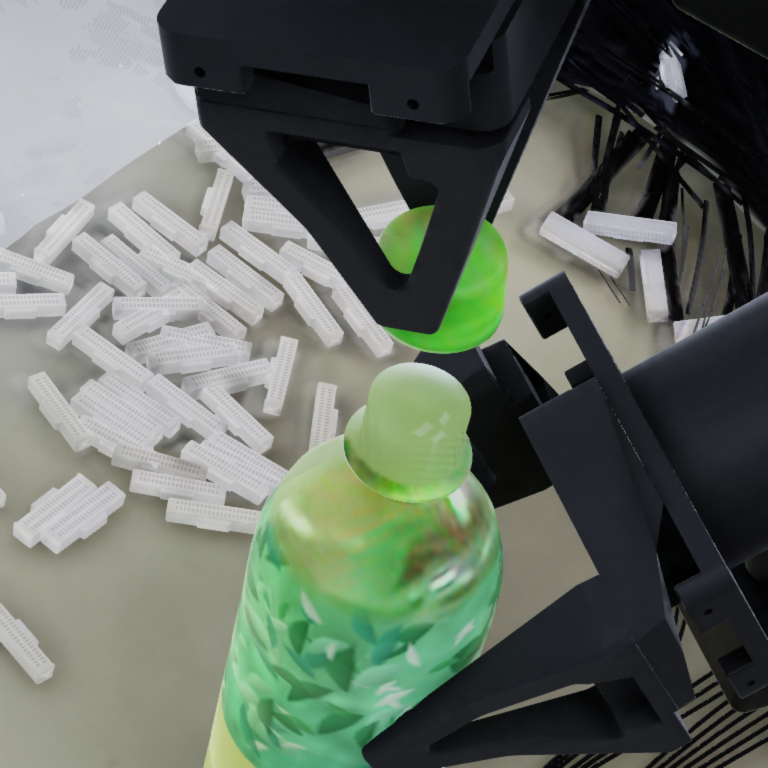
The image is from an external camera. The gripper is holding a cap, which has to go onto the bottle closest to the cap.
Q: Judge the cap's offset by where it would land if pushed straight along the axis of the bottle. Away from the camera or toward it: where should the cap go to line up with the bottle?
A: Toward it

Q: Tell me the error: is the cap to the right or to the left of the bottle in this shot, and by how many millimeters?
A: To the left, 2.4 millimeters

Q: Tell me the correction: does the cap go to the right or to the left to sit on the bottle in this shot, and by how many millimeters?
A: To the right, 2.4 millimeters

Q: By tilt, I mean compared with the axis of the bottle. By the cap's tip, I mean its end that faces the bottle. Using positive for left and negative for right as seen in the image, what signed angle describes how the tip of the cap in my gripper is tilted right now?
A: -6°

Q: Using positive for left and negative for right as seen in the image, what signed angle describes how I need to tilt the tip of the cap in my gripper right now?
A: 6°

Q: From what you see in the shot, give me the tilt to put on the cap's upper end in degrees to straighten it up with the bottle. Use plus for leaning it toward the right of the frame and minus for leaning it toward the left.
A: 6°
